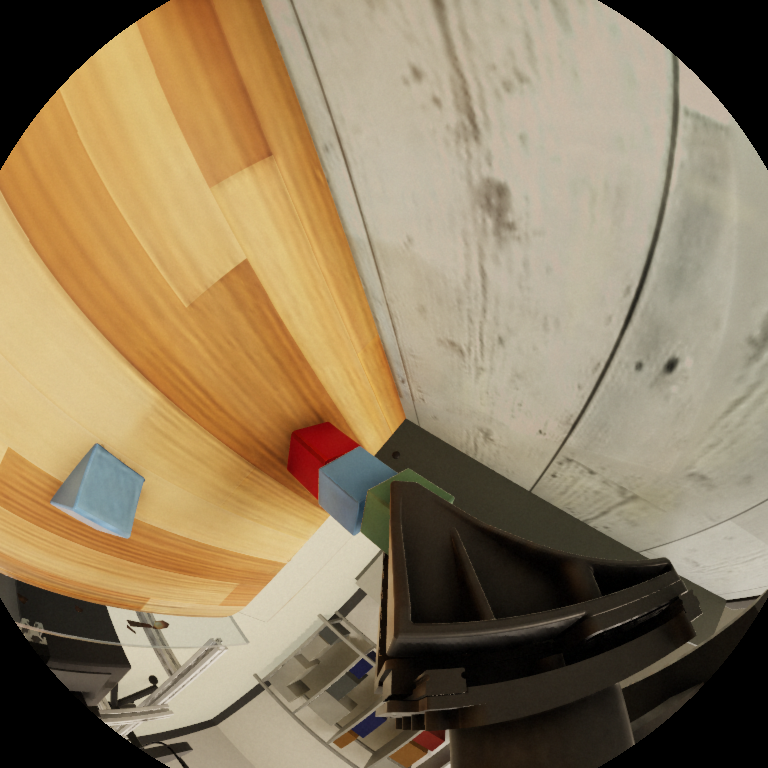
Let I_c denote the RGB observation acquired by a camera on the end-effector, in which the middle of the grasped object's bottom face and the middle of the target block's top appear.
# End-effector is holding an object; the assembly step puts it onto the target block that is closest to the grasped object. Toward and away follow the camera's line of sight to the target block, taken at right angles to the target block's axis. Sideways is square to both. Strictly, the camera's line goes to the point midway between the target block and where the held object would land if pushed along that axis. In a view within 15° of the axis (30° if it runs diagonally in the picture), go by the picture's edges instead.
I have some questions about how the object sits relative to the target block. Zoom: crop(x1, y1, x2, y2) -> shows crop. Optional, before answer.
crop(290, 420, 460, 590)
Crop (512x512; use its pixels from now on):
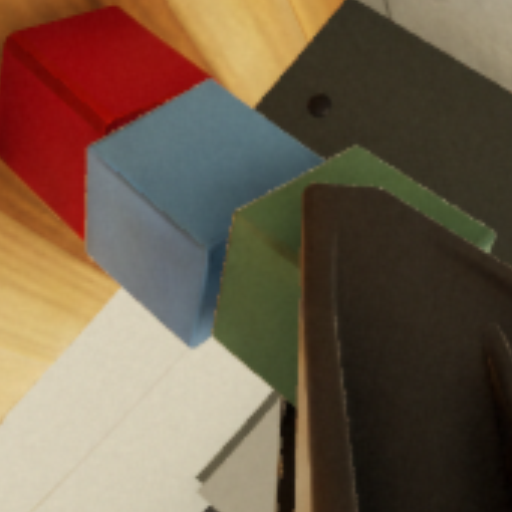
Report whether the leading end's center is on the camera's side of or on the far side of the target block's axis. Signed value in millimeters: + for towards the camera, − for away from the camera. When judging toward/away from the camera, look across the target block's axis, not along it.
4.0
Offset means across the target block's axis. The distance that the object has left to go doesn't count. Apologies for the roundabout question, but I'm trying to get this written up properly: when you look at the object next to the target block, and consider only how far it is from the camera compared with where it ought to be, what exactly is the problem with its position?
It's too close to the camera
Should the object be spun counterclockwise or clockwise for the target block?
Counterclockwise
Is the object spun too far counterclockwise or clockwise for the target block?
Clockwise
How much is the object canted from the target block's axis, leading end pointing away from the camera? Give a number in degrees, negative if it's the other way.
5.7
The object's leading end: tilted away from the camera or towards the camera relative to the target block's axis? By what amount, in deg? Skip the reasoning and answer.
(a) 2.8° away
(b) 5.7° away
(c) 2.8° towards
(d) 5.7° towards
b
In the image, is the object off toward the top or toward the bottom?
Top
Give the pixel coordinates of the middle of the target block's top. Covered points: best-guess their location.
(261, 261)
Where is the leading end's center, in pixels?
(282, 240)
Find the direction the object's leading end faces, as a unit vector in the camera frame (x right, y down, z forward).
[-0.72, -0.36, 0.60]
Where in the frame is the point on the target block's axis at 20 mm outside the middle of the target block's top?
(353, 331)
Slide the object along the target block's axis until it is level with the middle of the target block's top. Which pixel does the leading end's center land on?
(274, 233)
